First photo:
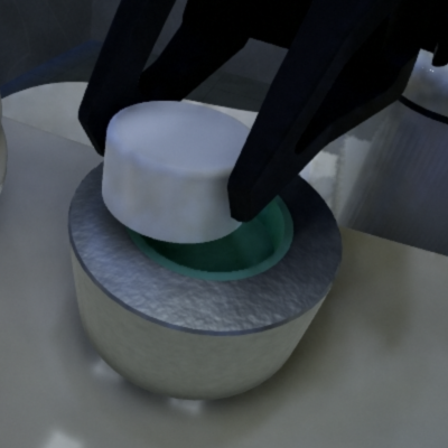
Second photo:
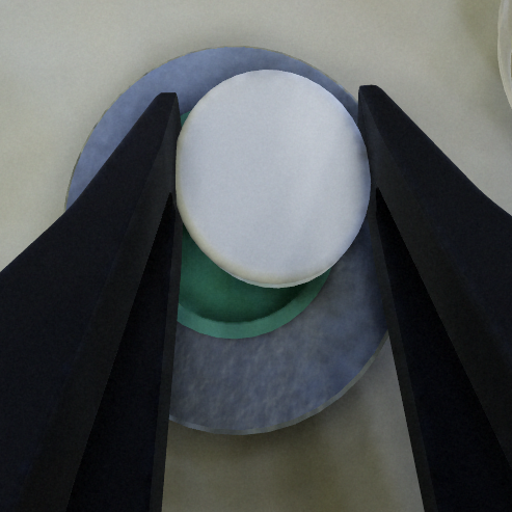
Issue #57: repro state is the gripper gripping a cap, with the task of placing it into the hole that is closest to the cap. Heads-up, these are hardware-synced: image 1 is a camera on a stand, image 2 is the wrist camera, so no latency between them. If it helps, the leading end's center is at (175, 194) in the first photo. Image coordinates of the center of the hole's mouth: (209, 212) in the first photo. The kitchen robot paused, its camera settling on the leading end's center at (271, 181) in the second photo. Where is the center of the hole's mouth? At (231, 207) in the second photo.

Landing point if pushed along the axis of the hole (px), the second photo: (271, 186)
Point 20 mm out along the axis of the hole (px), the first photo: (225, 132)
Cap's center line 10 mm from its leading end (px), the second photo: (270, 172)
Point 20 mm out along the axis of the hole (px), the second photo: (221, 178)
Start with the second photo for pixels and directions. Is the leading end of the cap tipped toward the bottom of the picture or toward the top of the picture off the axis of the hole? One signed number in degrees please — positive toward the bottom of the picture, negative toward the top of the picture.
-5.0
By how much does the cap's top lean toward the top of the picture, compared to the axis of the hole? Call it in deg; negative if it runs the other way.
-5.0
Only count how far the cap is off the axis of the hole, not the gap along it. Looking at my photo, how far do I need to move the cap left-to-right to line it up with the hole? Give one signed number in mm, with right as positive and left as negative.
-7.1 mm
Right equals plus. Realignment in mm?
-7.1 mm
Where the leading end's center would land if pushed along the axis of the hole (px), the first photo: (173, 206)
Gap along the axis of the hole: 3.4 mm
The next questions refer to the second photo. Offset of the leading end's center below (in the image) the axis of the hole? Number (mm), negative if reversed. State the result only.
-3.2
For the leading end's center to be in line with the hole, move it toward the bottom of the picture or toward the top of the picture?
Down
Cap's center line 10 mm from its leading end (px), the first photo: (182, 152)
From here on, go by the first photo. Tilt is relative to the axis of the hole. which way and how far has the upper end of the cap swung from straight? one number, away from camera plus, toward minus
+4.7°
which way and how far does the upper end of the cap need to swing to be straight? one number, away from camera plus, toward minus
-4.7°
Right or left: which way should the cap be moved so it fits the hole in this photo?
right
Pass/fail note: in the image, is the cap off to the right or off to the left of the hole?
Off to the left
